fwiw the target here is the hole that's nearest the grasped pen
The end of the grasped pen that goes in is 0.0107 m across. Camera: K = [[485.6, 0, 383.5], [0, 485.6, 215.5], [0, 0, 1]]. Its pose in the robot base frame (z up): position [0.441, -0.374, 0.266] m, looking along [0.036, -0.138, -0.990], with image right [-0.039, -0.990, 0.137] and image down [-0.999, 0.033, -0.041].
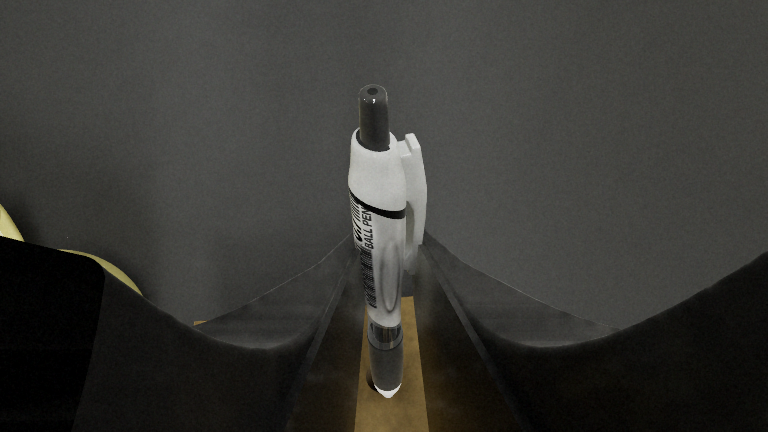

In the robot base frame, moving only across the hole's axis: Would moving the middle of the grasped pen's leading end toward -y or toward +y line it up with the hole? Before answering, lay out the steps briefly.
Move to the right ≈ -1.2 mm, along [0.09, -0.99, 0.10]
Move further from the camera ≈ 6.7 mm, along [0.81, 0.01, -0.59]
y: -1.2 × -0.99 + 6.7 × 0.01 = 1.3 mm
=> +y
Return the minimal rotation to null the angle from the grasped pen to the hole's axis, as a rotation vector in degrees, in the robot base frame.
[-1, 0, 1]
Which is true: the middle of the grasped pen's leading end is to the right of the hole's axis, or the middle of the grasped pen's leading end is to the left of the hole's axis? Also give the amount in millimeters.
Right, 1.2 mm
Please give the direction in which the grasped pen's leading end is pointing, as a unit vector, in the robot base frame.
[-0.58, -0.11, -0.81]
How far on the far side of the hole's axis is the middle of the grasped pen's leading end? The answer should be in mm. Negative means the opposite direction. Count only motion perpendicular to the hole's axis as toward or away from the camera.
-6.7
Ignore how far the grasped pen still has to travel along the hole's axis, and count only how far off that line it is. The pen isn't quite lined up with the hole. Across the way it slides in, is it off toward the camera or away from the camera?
toward
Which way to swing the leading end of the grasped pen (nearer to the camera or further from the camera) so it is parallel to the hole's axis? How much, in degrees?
0 deg
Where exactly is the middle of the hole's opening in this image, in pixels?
(382, 375)
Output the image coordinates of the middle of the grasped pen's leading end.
(388, 392)
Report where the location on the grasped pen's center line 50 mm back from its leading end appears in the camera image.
(385, 338)
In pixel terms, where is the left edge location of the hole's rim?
(366, 378)
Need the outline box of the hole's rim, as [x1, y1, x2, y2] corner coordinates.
[366, 359, 399, 392]
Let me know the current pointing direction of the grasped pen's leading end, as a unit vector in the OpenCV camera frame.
[0.02, 0.61, 0.79]
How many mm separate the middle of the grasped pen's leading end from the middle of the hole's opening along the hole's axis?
0.1 mm
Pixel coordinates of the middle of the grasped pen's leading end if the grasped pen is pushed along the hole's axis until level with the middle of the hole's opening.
(388, 392)
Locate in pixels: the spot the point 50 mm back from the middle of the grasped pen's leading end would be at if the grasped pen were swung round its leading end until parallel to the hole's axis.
(381, 337)
